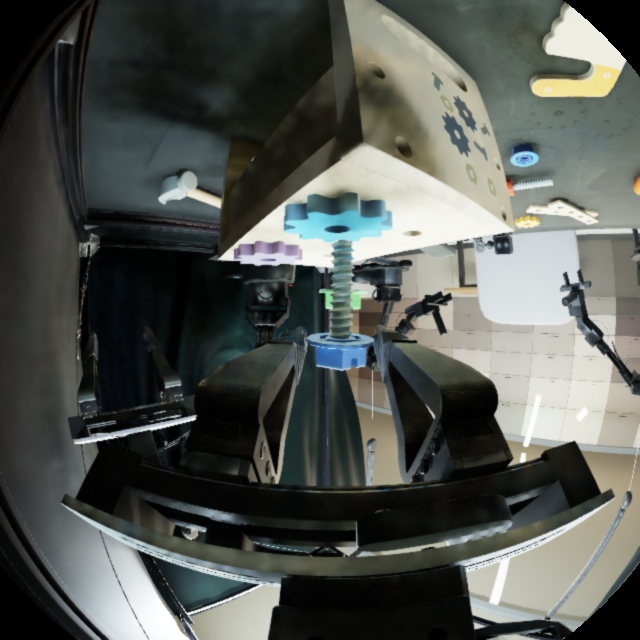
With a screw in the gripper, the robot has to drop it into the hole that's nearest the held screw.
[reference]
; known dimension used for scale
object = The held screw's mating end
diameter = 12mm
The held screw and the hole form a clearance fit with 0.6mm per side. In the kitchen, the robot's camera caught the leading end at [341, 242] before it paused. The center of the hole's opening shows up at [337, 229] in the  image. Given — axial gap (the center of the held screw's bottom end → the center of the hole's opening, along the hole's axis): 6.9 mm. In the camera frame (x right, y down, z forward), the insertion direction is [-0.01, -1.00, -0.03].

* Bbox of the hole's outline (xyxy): [324, 225, 351, 233]
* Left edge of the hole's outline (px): [324, 229]
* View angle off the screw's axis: 81°
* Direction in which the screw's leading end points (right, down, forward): [0.02, -0.99, -0.12]
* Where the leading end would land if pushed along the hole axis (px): [341, 229]
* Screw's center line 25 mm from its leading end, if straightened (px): [342, 293]
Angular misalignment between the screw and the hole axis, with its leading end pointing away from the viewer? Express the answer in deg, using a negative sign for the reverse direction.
-5
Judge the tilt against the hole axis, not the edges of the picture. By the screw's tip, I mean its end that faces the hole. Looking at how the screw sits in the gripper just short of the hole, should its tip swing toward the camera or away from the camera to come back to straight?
Its tip should swing 5° away from the camera.
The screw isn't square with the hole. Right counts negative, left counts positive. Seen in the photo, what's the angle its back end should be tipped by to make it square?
-2°
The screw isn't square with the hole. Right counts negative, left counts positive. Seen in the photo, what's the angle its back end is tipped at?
2°
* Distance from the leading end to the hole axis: 2.0 mm
